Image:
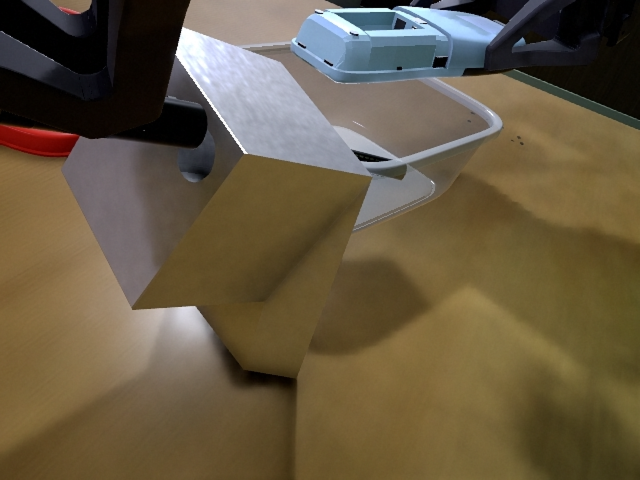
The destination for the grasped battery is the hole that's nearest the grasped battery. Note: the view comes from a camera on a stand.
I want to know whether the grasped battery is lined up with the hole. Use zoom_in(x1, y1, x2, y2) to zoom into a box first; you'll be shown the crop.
zoom_in(100, 40, 270, 210)
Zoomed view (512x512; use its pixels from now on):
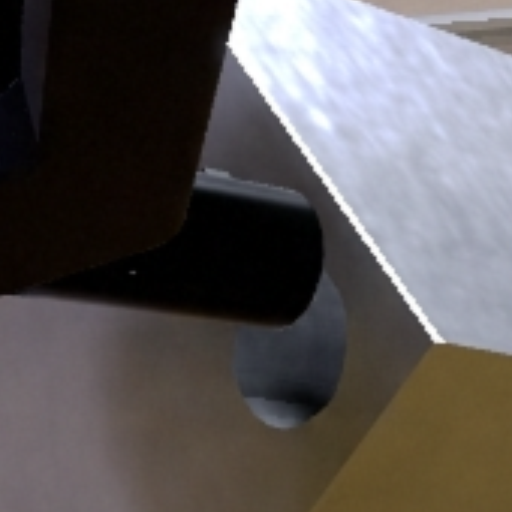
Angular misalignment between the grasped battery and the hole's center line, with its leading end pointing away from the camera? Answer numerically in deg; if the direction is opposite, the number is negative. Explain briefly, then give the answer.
If it were straight, the grasped battery would be seen about 49° from end-on
It's seen about 56° from end-on
Its rear end leans 56 - 49 = 7° farther from the camera, so its leading end points closer to the camera
Answer: -7
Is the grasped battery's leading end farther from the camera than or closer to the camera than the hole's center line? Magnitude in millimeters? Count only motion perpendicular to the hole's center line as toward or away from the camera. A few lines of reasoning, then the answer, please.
Leading end at (301, 263), hole at (288, 343)
Gap along the axis ≈ 4.3 mm
Pushed straight in, it lands at (344, 272)
Its miss has a component of 43.3 px closer to the camera
Scale that way ≈ 8.77 px/mm
Offset = 43.3 / 8.77 = 4.9 mm
Answer: 4.9 mm closer
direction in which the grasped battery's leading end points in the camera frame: [0.71, 0.01, 0.71]
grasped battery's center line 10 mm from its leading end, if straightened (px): (192, 240)
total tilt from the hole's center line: 7°
